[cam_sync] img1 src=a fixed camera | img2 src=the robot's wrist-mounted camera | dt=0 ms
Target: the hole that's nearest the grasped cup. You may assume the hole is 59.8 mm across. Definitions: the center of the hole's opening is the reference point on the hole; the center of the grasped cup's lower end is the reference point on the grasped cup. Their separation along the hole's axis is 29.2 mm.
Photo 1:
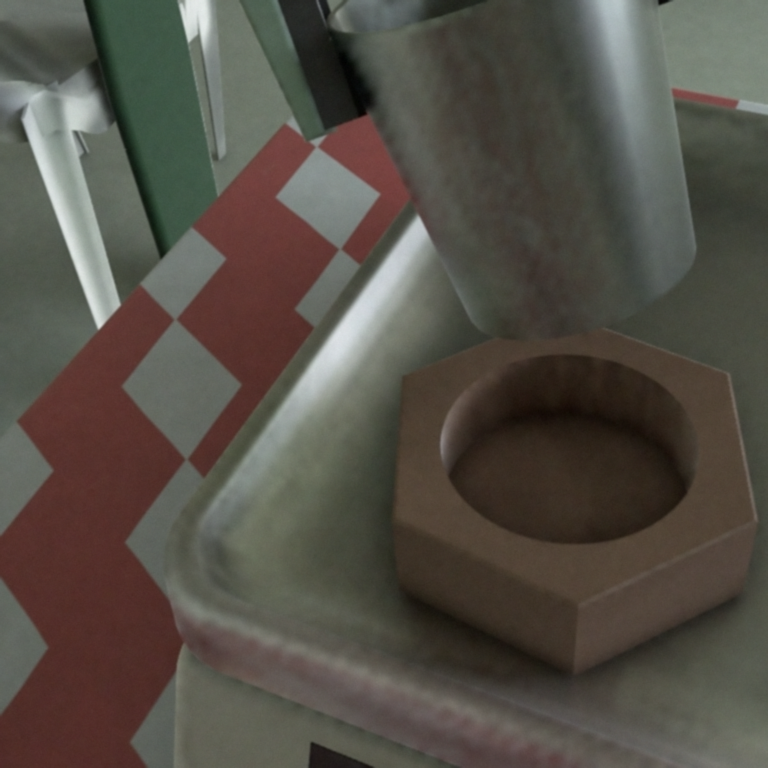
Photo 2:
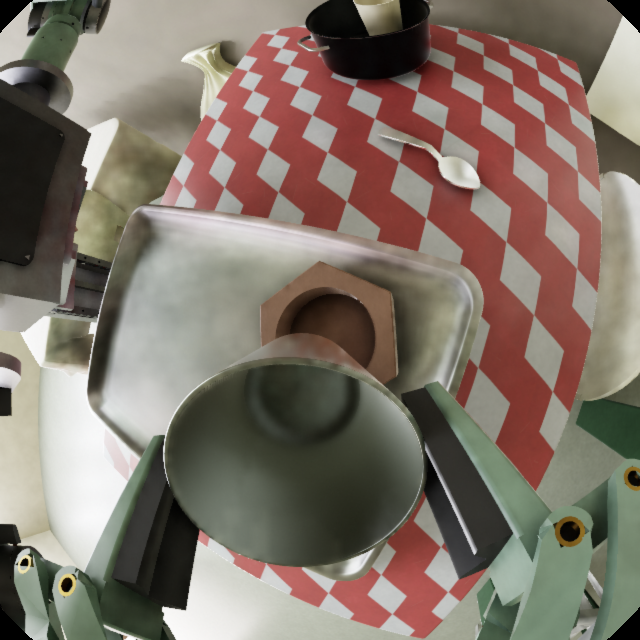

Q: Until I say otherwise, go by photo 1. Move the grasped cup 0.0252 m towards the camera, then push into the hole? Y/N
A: No. Swing the grasped cup's tail end 19° right and 13° towards the camera, pivoting on its leading end. Then make that move, and slide it straight in.
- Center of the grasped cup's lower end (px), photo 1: (579, 277)
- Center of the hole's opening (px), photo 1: (568, 442)
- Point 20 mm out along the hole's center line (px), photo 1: (571, 382)
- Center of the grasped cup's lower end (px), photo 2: (302, 388)
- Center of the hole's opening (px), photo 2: (322, 338)
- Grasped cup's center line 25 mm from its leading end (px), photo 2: (300, 410)
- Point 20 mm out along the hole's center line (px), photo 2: (311, 337)
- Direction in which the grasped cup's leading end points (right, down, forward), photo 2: [-0.02, -0.12, 0.99]
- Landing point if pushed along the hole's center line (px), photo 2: (320, 382)
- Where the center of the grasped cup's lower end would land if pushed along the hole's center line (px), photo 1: (574, 367)
